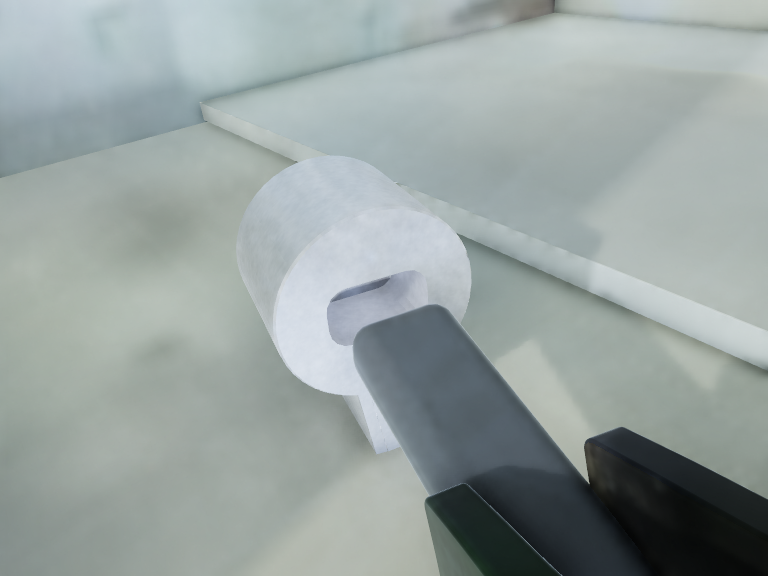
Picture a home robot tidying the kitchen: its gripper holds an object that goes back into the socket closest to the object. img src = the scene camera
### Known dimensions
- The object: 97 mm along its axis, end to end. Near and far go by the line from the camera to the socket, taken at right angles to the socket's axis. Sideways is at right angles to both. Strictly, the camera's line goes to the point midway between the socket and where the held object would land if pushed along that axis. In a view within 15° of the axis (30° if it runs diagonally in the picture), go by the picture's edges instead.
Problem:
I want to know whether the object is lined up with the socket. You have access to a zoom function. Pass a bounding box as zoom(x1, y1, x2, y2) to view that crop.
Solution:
zoom(110, 100, 580, 570)
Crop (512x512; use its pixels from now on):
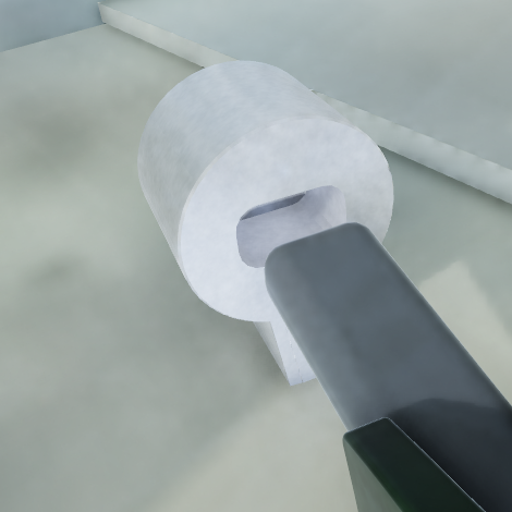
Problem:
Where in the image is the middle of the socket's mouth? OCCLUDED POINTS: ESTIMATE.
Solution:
(293, 227)
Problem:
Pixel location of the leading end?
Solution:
(310, 248)
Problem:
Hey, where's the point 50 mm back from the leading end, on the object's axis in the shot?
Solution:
(449, 451)
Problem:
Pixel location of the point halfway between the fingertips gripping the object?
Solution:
(466, 452)
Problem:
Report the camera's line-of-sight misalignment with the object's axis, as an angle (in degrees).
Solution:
50 degrees
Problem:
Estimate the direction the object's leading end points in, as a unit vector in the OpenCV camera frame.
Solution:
[-0.42, -0.59, 0.69]
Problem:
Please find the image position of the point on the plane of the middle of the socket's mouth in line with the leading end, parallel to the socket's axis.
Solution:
(289, 222)
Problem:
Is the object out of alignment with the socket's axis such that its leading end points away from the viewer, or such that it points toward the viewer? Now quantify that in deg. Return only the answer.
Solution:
Toward, 9 degrees
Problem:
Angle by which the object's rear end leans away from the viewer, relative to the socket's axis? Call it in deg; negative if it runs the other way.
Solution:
9
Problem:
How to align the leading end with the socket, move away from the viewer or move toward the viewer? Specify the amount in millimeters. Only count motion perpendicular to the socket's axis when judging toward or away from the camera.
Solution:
Away, 2 mm
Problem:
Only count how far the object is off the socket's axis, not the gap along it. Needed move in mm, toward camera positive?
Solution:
-2 mm
